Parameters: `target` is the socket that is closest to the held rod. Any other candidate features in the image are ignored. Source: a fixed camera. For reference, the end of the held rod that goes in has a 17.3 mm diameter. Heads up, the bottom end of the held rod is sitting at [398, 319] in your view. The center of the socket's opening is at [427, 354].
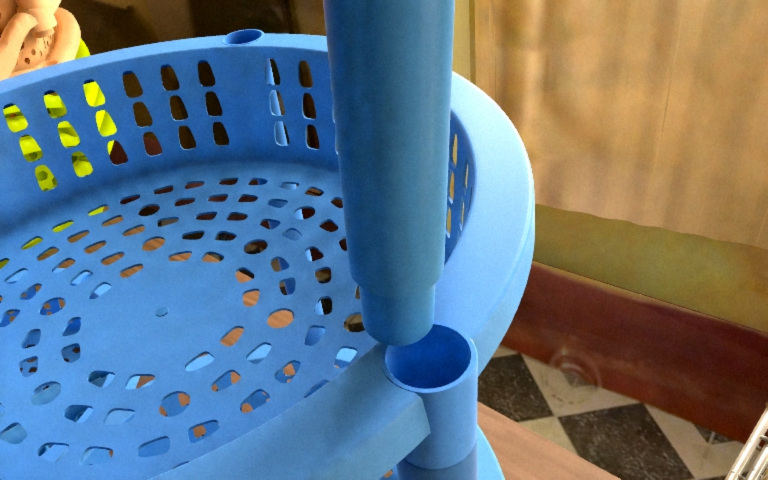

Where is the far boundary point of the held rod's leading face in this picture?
[396, 293]
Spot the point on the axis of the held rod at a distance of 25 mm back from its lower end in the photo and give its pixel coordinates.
[395, 241]
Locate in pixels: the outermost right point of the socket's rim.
[469, 350]
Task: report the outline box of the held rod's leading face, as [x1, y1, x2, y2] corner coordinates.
[362, 293, 433, 347]
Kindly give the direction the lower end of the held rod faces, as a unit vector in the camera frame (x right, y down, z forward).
[0.03, 0.75, 0.66]
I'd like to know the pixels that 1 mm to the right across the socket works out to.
4.3
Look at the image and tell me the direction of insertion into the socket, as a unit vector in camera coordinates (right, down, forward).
[0.10, 0.79, 0.61]
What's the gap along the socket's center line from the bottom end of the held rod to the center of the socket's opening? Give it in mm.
3.2 mm
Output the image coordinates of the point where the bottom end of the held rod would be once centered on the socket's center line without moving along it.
[426, 345]
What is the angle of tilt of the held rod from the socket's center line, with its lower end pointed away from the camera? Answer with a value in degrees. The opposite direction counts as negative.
4
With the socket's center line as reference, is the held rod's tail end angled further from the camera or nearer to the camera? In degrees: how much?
4° nearer
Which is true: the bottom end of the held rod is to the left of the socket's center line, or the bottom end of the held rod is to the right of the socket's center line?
left
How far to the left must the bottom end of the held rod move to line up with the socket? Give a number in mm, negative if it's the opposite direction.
-6.1
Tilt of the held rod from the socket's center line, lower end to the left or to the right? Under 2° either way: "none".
left
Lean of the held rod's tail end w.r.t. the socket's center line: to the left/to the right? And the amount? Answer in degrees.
4° right
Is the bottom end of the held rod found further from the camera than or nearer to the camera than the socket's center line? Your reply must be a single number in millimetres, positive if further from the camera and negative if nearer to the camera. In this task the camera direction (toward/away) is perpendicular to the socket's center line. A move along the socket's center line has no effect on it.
9.2
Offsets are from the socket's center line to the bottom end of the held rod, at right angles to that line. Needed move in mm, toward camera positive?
9.2 mm
